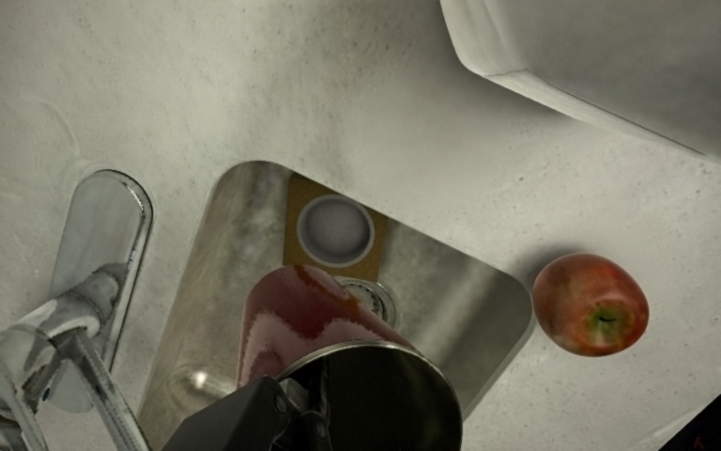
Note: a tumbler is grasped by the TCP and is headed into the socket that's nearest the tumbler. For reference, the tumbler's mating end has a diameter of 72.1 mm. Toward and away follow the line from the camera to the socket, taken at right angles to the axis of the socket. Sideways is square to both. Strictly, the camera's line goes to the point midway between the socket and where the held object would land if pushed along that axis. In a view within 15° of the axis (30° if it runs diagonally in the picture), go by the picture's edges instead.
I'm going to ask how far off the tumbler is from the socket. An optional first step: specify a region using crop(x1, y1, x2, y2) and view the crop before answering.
crop(90, 71, 470, 451)
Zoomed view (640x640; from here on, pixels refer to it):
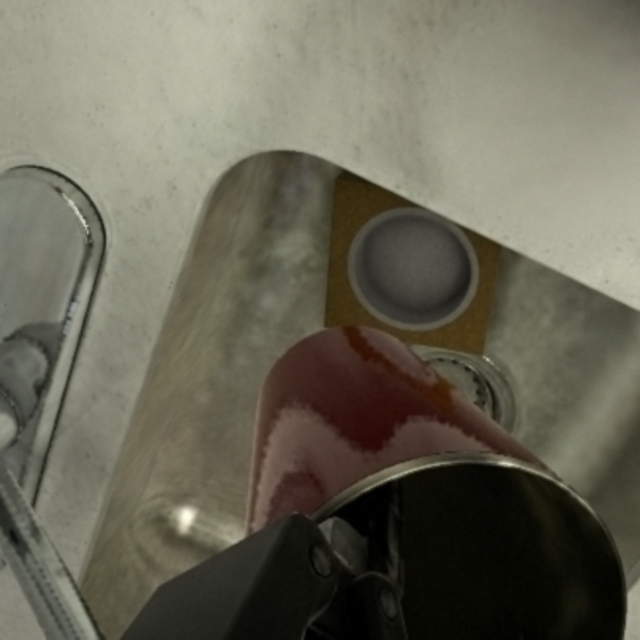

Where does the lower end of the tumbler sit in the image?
x=346, y=408

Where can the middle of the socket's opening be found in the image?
x=412, y=271

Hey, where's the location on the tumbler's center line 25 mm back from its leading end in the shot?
x=356, y=433

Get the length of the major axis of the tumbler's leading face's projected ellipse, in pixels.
176

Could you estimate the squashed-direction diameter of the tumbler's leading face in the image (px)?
158

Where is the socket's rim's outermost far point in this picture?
x=391, y=318

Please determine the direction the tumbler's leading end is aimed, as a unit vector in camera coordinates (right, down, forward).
[-0.30, -0.16, 0.94]

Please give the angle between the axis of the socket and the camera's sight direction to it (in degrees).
24

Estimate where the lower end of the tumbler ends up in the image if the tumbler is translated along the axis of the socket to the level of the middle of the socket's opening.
x=415, y=256

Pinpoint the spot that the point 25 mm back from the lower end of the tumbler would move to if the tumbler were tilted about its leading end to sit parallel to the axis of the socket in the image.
x=328, y=446

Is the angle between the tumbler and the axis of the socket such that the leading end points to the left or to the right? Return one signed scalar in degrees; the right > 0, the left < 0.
-17

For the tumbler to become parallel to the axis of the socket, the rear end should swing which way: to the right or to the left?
left

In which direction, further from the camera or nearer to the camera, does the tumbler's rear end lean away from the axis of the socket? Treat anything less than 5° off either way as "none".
nearer

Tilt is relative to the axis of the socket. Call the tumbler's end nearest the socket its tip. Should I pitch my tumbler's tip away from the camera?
No.

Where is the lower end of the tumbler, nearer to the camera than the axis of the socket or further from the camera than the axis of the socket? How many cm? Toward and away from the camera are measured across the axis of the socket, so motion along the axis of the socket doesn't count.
0.98 cm nearer
